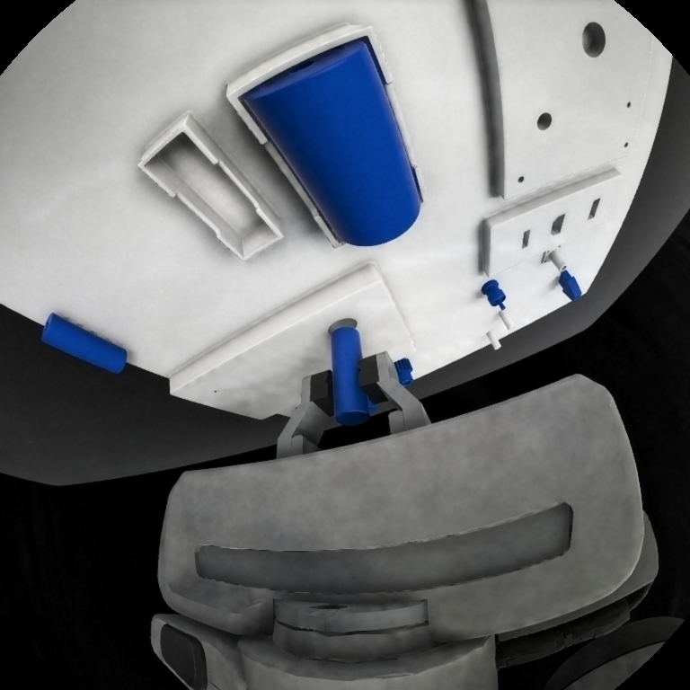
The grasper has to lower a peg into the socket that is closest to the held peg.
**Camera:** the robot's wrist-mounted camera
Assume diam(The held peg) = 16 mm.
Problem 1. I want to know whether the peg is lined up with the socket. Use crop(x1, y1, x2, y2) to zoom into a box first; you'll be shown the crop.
crop(290, 310, 420, 440)
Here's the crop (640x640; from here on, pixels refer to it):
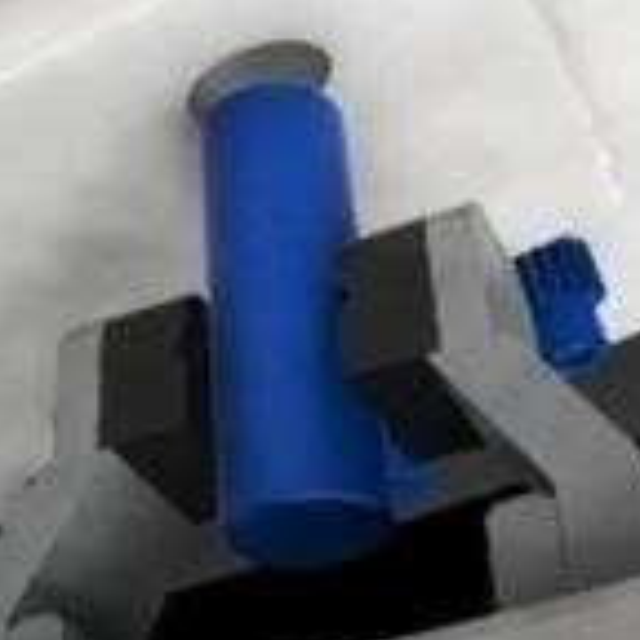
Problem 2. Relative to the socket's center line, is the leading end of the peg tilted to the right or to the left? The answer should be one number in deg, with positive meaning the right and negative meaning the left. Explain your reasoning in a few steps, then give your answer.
Leading end at [271, 128]
30 mm back along its center line: [292, 360]
If it were straight, that would be at [357, 371]
The difference has a component of 55.9 px to the left
At about 10.04 px/mm, that's 55.9 / 10.04 = 5.6 mm
Its rear end leans asin(5.6 / 30) = 11° that way, so its leading end points to the right
Answer: 11
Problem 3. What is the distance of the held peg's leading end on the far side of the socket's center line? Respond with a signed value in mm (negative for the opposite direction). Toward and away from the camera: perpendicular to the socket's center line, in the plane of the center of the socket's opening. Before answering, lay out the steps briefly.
Leading end at [271, 128], socket at [259, 87]
Gap along the axis ≈ 5.8 mm
Pushed straight in, it lands at [256, 86]
Its miss has a component of 2.0 px nearer to the camera
Scale that way ≈ 4.54 px/mm
Offset = 2.0 / 4.54 = 0.4 mm
Answer: -0.4
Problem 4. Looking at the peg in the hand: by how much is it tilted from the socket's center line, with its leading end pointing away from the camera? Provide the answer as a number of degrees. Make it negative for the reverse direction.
12
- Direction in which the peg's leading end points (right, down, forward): [-0.07, -0.78, 0.63]
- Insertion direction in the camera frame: [-0.29, -0.84, 0.46]
